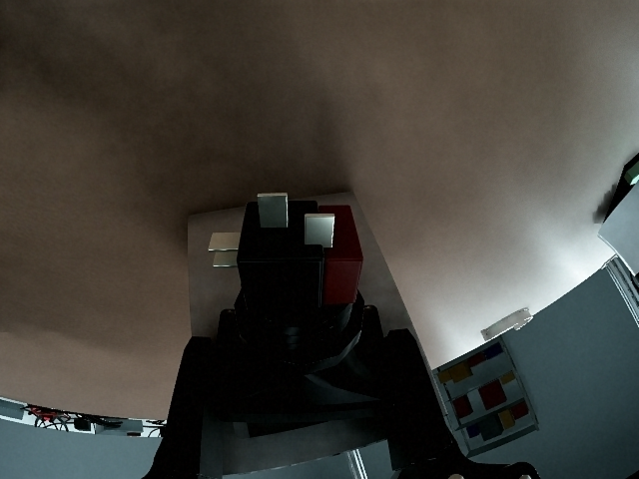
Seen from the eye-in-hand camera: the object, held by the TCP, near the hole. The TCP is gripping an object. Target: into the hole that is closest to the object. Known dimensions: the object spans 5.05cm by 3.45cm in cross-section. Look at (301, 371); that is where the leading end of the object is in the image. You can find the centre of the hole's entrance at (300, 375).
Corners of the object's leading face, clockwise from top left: (227, 326), (371, 322), (389, 415), (217, 422)
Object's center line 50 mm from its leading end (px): (298, 260)
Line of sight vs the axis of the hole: 13 degrees
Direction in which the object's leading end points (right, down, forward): [-0.04, 0.75, 0.67]
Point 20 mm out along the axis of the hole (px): (302, 360)
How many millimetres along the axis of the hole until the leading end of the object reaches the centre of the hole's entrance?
Unclear from nearly end-on: about 6 to 18 mm. A look from the side would settle it.
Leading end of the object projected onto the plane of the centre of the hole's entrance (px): (300, 376)
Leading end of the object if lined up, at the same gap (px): (301, 369)
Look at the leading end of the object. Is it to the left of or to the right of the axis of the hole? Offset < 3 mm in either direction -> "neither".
neither
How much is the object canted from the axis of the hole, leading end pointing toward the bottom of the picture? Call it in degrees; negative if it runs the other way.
+11
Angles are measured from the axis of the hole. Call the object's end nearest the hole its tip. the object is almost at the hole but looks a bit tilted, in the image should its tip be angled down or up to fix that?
its tip should be angled up.
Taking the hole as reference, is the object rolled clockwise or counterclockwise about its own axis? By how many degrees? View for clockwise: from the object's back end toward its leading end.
Clockwise, 11 degrees
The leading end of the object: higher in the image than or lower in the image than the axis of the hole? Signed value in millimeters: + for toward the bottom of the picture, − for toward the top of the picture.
+0.4
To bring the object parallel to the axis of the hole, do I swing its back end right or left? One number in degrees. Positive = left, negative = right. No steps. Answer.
-2
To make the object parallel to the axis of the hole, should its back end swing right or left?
Right
